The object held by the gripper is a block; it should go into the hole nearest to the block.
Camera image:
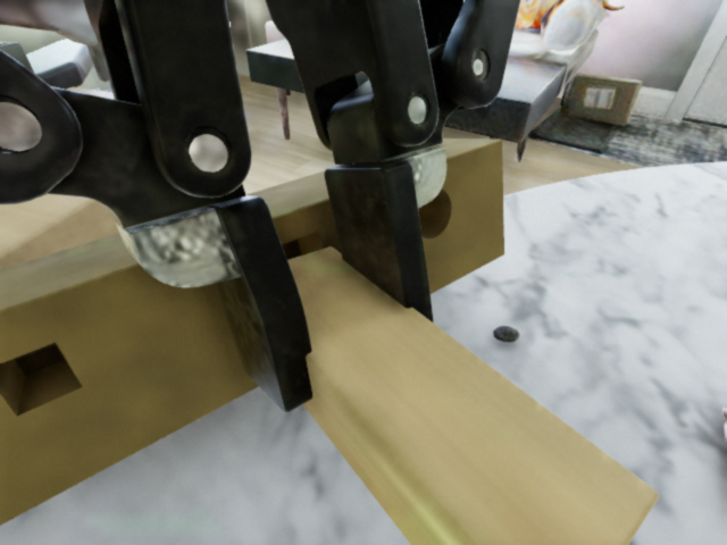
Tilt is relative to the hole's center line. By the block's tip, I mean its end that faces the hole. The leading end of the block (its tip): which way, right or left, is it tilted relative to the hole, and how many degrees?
Left, 5°

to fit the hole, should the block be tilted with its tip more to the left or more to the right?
right

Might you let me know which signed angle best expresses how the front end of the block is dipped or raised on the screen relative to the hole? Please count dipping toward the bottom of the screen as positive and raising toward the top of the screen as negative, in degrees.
-13°

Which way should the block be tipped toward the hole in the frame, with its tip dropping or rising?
dropping

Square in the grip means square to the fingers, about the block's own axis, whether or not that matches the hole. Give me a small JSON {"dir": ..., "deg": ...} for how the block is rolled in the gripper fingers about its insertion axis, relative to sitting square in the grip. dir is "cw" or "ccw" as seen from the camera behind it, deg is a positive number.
{"dir": "cw", "deg": 4}

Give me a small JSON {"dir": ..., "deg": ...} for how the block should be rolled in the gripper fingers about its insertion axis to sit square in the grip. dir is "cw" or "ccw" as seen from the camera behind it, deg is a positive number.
{"dir": "ccw", "deg": 4}

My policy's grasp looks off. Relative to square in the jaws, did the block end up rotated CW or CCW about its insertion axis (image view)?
CW

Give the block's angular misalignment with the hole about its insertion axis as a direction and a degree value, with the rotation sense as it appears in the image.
clockwise 7 deg

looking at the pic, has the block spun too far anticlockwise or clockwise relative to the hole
clockwise

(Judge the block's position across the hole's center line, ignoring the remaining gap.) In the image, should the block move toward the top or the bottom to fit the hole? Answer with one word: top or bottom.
top

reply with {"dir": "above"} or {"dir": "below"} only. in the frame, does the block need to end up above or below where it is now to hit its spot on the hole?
{"dir": "above"}

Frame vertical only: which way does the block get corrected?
Toward the top
